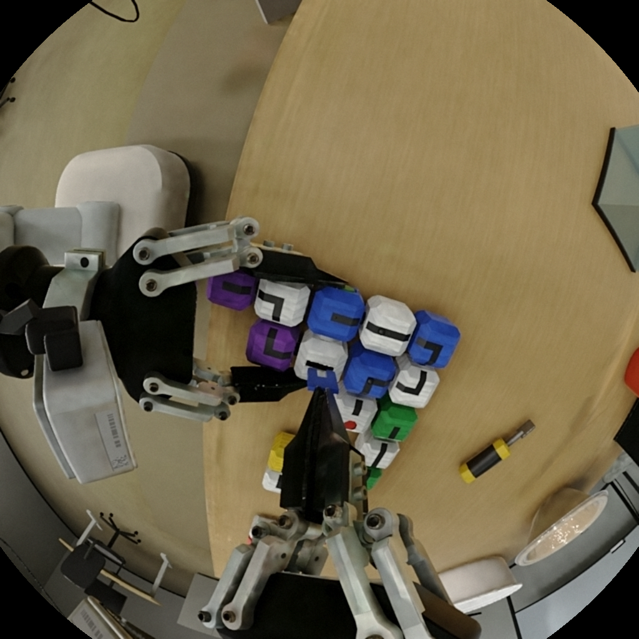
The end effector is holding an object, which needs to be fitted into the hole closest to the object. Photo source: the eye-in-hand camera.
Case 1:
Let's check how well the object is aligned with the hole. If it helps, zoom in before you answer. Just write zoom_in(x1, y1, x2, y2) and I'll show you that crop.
zoom_in(280, 320, 380, 420)
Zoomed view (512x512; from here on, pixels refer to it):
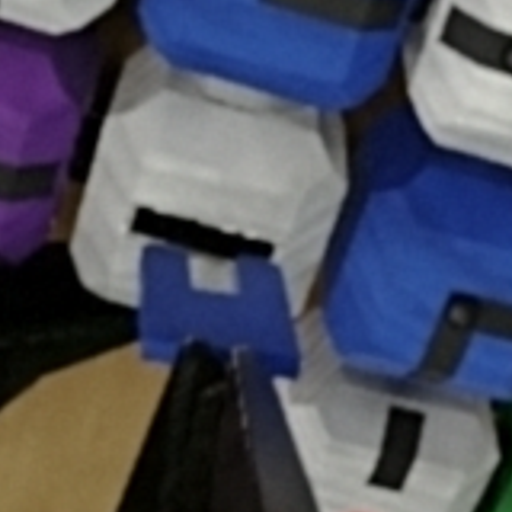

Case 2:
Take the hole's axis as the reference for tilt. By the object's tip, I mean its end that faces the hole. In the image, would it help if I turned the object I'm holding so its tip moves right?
Yes

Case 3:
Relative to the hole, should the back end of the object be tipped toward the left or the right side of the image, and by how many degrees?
Toward the left side, 7 degrees

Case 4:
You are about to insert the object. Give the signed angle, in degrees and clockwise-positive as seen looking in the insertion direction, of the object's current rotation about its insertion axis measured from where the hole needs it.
-5°

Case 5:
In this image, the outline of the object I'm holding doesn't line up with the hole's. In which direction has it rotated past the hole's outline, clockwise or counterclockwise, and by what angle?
Counterclockwise, 5°.

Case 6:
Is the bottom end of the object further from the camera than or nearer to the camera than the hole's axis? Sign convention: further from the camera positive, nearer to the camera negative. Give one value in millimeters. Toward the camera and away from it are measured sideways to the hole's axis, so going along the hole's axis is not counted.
0

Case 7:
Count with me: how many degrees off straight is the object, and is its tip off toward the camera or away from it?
2 degrees, away from the camera.
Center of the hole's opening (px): (202, 240)
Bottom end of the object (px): (208, 254)
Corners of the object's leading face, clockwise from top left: (144, 236), (275, 255), (271, 271), (141, 252)
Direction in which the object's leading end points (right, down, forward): [-0.06, -0.31, 0.95]
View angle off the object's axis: 29°
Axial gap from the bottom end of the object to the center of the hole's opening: 3 mm
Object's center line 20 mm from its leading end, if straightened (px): (195, 350)
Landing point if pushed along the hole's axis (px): (210, 241)
